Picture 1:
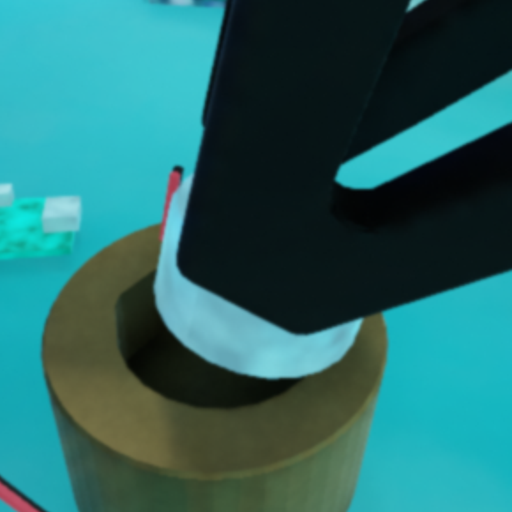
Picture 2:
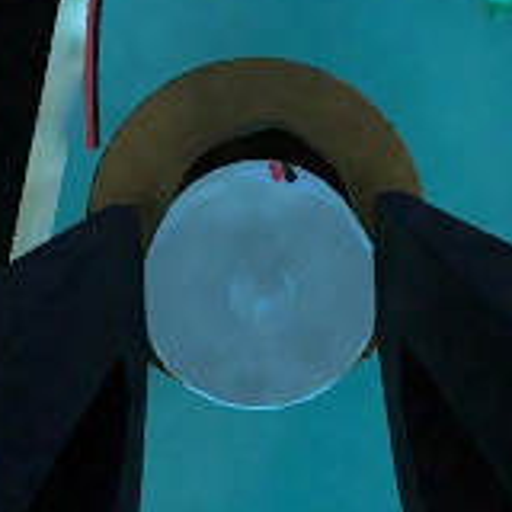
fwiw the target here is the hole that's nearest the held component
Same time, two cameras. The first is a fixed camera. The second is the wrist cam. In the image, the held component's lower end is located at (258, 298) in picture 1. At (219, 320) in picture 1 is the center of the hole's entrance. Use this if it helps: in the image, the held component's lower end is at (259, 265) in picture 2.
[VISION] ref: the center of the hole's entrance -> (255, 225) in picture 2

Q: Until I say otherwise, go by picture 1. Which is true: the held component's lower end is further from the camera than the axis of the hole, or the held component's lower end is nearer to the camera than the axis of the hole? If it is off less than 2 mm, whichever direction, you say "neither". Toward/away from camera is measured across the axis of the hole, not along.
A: neither

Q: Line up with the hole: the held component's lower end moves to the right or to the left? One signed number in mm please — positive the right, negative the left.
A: -4.4

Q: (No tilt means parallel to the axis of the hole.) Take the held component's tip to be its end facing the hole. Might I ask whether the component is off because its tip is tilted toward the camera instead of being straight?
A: Yes

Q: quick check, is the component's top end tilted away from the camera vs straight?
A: yes
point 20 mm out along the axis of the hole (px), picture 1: (220, 184)
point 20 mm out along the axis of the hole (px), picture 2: (241, 230)
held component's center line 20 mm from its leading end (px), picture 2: (264, 322)
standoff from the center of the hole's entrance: 3.4 mm
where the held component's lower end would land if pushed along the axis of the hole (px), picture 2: (261, 263)
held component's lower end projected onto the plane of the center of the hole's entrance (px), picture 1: (257, 318)

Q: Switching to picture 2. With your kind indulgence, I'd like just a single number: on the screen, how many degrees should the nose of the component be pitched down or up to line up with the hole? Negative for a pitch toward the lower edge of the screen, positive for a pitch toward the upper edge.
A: -10.3°

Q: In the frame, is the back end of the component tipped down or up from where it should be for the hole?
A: down

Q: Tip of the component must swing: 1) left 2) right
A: 2

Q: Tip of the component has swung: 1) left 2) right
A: 1
